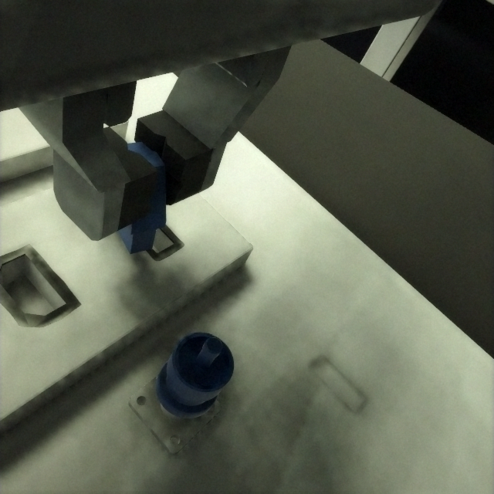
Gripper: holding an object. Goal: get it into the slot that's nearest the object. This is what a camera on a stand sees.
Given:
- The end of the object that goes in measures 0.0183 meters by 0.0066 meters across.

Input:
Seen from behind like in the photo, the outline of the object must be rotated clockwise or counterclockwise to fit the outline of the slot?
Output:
counterclockwise
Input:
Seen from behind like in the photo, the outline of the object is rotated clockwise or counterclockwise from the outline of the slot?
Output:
clockwise
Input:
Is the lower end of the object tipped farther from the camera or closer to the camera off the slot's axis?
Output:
closer
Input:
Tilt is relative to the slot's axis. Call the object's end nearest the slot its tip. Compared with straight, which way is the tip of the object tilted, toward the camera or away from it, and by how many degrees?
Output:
Toward the camera, 2.9°
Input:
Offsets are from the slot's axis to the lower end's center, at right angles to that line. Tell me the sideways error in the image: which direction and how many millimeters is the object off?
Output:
Left, 5 mm
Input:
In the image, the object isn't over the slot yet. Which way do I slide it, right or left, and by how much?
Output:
Right, 5 mm
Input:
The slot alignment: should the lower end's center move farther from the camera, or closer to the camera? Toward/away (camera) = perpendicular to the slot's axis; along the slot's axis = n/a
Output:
farther
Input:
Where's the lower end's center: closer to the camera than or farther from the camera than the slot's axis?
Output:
closer
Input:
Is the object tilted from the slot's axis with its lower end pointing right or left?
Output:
right
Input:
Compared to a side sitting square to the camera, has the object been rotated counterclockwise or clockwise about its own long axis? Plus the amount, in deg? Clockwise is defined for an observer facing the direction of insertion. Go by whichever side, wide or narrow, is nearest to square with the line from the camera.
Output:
29.3° counterclockwise
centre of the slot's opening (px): [145, 226]
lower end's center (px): [128, 228]
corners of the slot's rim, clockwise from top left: [115, 210], [134, 201], [175, 243], [157, 253]
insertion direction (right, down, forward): [-0.34, 0.60, 0.72]
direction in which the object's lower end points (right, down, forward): [-0.29, 0.65, 0.70]
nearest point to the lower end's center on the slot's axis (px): [148, 218]
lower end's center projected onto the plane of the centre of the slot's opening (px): [126, 236]
